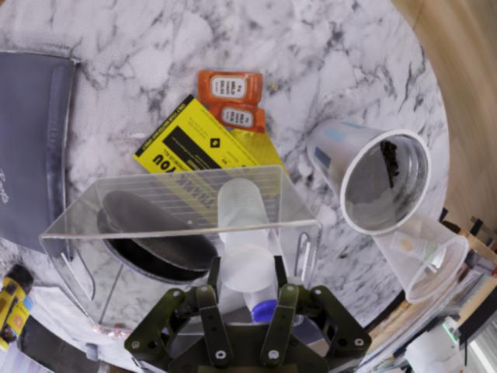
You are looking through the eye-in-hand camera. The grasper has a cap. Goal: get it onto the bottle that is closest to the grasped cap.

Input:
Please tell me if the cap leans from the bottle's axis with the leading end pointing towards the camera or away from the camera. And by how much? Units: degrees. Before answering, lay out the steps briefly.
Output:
If it were straight, the cap would be seen about 45° from end-on
It's seen about 44° from end-on
Its back end leans 45 - 44 = 1° towards the camera, so its leading end points away from the camera
=> away, 1°

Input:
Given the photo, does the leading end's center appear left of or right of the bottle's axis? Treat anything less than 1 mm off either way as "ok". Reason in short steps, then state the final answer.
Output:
Leading end at [247, 265], bottle at [246, 246]
Gap along the axis ≈ 25.2 mm
Pushed straight on, it lands at [244, 246]
Its miss has a component of 2.1 px left
Scale that way ≈ 1.09 px/mm
Offset = 2.1 / 1.09 = 1.9 mm
=> left

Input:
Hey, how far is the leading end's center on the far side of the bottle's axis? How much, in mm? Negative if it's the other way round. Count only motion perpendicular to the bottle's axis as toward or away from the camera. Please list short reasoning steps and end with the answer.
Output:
Leading end at [247, 265], bottle at [246, 246]
Gap along the axis ≈ 25.2 mm
Pushed straight on, it lands at [244, 246]
Its miss has a component of 0.0 px away from the camera
Scale that way ≈ 0.83 px/mm
Offset = 0.0 / 0.83 = 0.0 mm
=> 0.0

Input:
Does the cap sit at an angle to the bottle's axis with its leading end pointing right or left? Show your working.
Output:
Leading end at [247, 265]
10 mm back along its center line: [247, 273]
If it were straight, that would be at [248, 273]
The difference has a component of 1.1 px left
At about 1.25 px/mm, that's 1.1 / 1.25 = 0.9 mm
Its back end leans asin(0.9 / 10) = 5° that way, so its leading end points right
=> right

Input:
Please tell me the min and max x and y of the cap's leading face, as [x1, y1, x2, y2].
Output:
[219, 243, 275, 283]

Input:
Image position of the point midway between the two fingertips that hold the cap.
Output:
[247, 264]

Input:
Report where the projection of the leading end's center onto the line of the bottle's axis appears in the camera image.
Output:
[249, 264]
